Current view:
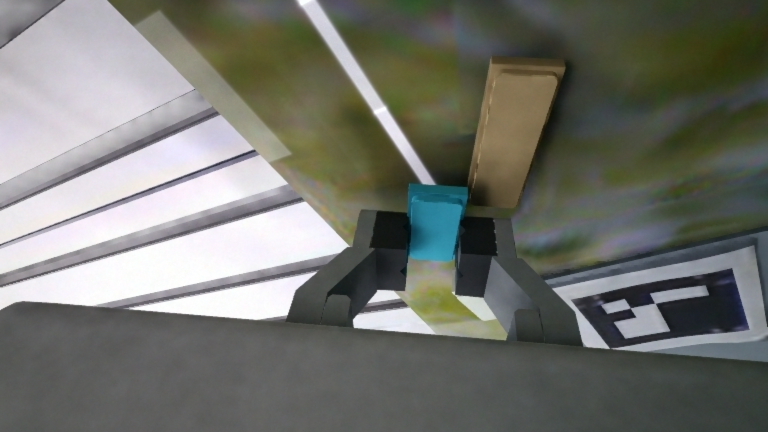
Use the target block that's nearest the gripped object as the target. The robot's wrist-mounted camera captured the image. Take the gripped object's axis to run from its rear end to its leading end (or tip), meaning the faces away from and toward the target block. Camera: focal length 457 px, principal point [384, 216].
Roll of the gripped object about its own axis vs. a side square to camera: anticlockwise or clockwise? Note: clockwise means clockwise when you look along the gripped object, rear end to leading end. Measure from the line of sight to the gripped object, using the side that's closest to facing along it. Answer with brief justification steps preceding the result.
Across its leading end, its midline runs from [407, 218] to [461, 222]
Square to the camera, that would run from [407, 218] to [461, 221]
So it's rolled about 2° clockwise
Final answer: clockwise
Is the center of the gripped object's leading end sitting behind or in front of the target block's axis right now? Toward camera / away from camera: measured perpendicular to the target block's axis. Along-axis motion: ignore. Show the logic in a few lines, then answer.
Leading end at [434, 220], target block at [507, 151]
Gap along the axis ≈ 4.1 mm
Pushed straight on, it lands at [435, 209]
Its miss has a component of 56.6 px away from the viewer
Scale that way ≈ 2.41 px/mm
Offset = 56.6 / 2.41 = 23.5 mm
Final answer: behind
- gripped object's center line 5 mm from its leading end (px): [433, 233]
